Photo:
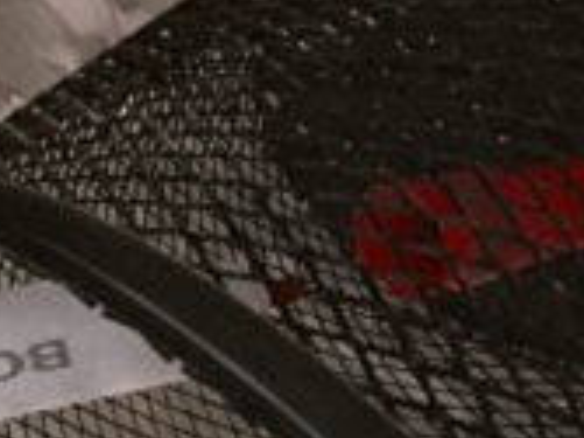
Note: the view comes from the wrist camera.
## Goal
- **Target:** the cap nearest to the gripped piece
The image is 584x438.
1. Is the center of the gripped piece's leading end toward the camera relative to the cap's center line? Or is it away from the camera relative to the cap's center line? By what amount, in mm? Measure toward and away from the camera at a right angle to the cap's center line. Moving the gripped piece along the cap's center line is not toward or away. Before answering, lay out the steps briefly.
Leading end at (308,285), cap at (398,241)
Gap along the axis ≈ 15.8 mm
Pushed straight in, it lands at (435,258)
Its miss has a component of 29.2 px toward the camera
Scale that way ≈ 6.63 px/mm
Offset = 29.2 / 6.63 = 4.4 mm
Final answer: Toward, 4.4 mm
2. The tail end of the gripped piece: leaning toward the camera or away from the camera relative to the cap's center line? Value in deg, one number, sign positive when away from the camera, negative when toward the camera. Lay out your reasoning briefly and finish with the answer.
If it were straight, the gripped piece would be seen about 55° from end-on
It's seen about 63° from end-on
Its tail end leans 63 - 55 = 8° away from the camera, so its leading end points toward the camera
Final answer: 8
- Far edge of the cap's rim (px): (361,249)
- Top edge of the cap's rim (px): (380,190)
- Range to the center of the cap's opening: 13.0 cm
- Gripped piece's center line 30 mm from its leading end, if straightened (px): (54,340)
